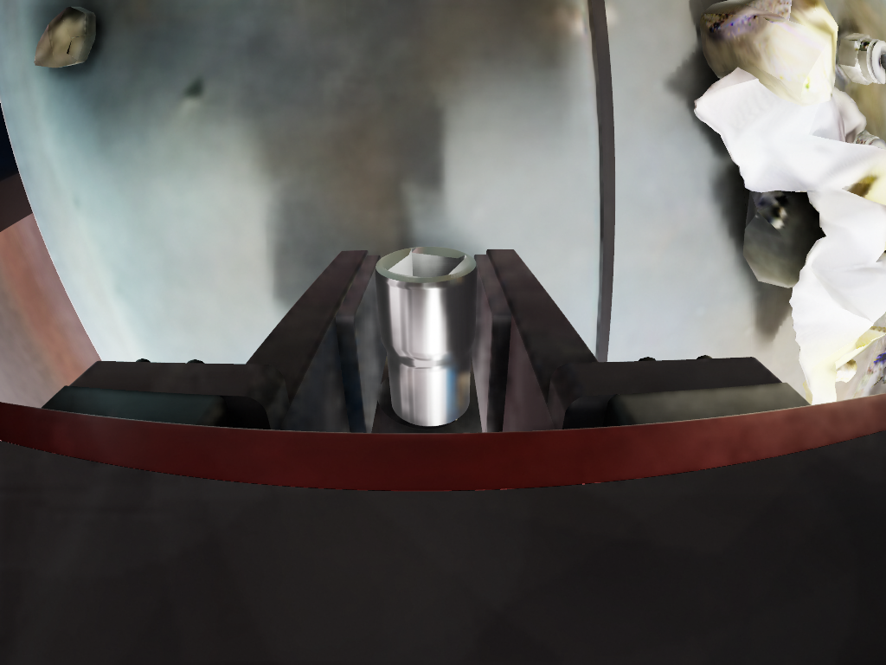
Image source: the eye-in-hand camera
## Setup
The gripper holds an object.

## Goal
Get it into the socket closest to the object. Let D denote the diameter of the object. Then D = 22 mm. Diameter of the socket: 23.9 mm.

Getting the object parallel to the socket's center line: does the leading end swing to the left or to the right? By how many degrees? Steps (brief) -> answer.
Leading end at [430, 402]
30 mm back along its center line: [426, 295]
If it were straight, that would be at [446, 299]
The difference has a component of 19.8 px to the left
At about 4.58 px/mm, that's 19.8 / 4.58 = 4.3 mm
Its tail end leans asin(4.3 / 30) = 8° that way, so its leading end points to the right
Answer: 8 degrees left
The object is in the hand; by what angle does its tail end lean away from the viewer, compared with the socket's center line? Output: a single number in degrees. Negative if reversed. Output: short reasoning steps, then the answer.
If it were straight, the object would be seen about 48° from end-on
It's seen about 51° from end-on
Its tail end leans 51 - 48 = 3° away from the viewer, so its leading end points toward the viewer
Answer: 3
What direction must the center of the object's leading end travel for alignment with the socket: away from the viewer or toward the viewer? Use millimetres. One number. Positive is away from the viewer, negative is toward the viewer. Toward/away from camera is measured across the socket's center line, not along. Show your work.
Leading end at [430, 402], socket at [421, 396]
Gap along the axis ≈ 3.2 mm
Pushed straight in, it lands at [429, 411]
Its miss has a component of 13.4 px toward the viewer
Scale that way ≈ 2.54 px/mm
Offset = 13.4 / 2.54 = 5.3 mm
Answer: 5.3
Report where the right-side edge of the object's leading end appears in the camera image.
[469, 403]
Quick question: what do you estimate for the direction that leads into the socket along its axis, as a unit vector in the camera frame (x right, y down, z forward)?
[-0.13, 0.83, 0.54]
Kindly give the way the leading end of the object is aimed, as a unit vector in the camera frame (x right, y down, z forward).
[0.01, 0.87, 0.49]
